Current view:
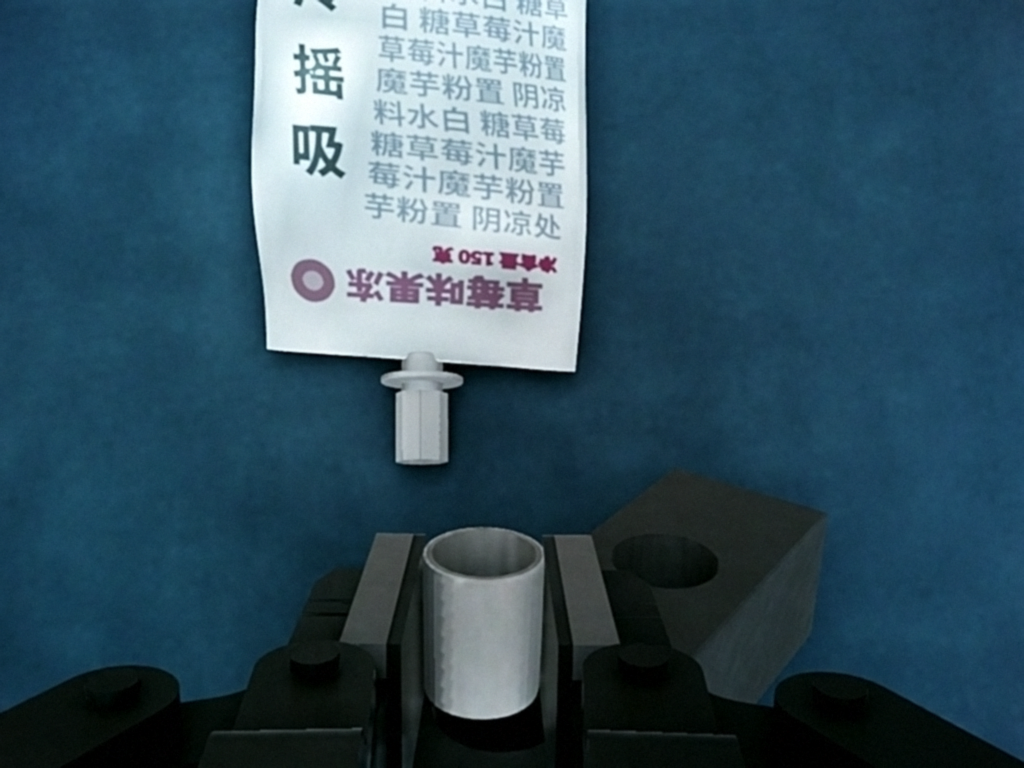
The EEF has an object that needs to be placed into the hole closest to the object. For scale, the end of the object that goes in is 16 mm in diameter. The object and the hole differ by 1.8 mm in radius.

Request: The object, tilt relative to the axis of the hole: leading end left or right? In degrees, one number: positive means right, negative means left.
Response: 0.0
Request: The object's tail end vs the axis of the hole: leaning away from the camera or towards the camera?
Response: Away
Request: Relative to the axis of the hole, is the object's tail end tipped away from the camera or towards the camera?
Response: Away
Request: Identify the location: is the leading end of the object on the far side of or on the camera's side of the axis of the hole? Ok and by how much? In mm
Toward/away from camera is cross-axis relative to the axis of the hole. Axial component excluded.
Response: Camera's side, 8.4 mm
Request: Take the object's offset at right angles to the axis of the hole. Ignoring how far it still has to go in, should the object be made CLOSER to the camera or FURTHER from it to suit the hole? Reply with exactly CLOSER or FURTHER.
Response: FURTHER
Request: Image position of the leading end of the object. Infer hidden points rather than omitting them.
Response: (481, 687)
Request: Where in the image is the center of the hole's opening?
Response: (499, 707)
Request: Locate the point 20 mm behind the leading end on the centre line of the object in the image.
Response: (484, 555)
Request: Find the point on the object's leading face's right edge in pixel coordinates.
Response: (538, 688)
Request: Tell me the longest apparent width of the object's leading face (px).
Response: 114 px
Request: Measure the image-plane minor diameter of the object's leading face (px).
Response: 63 px
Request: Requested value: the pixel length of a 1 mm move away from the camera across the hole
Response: 4.3
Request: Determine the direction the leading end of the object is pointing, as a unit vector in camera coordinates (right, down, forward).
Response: [-0.03, 0.95, 0.30]
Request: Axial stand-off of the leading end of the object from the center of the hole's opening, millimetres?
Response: 9.6 mm
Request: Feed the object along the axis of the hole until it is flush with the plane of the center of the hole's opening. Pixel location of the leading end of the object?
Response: (480, 744)
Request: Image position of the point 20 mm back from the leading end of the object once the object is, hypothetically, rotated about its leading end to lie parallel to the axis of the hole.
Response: (484, 560)
